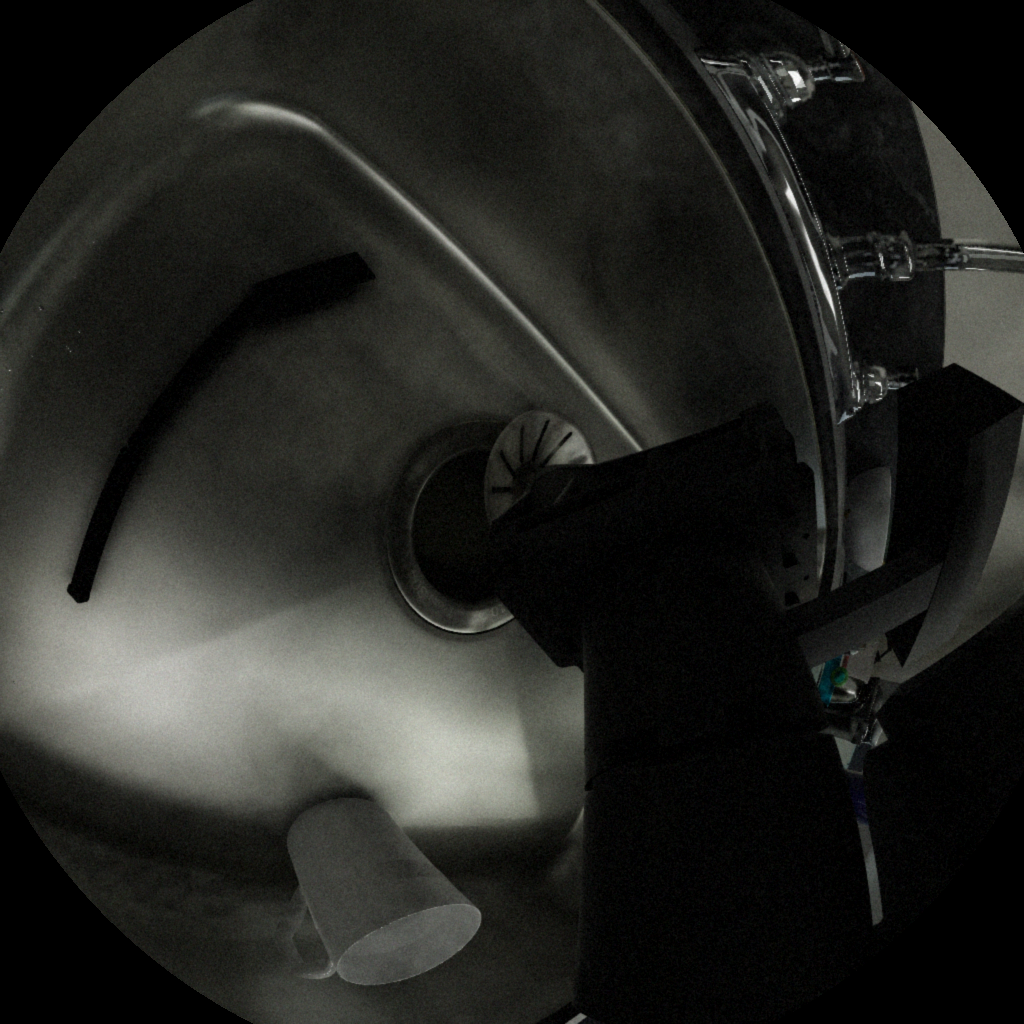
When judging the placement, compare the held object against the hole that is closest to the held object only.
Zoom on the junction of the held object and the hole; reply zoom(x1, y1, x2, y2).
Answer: zoom(280, 230, 740, 690)
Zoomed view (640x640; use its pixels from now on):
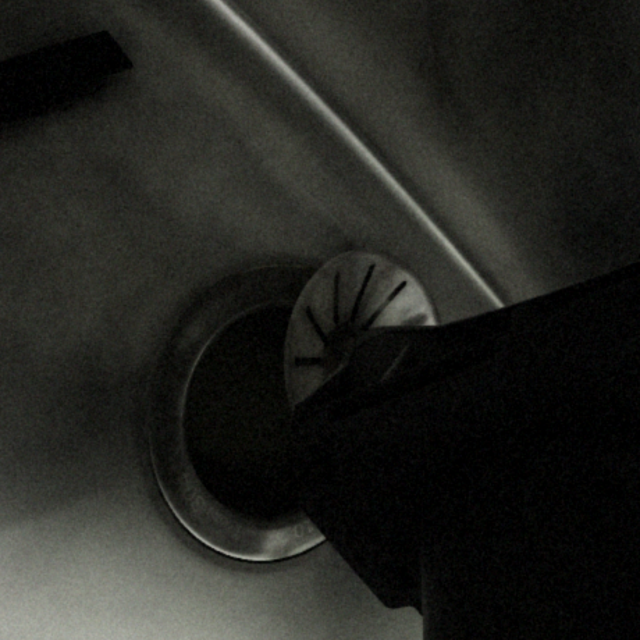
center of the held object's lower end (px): (347, 358)
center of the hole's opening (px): (290, 417)
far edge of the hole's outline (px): (396, 425)
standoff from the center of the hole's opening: 9 mm
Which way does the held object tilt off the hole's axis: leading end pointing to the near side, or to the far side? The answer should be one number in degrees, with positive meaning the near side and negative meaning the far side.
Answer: 1
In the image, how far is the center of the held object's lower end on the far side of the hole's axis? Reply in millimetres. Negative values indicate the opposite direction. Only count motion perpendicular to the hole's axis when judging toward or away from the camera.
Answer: 17
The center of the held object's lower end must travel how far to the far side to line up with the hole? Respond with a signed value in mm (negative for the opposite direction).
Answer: -17
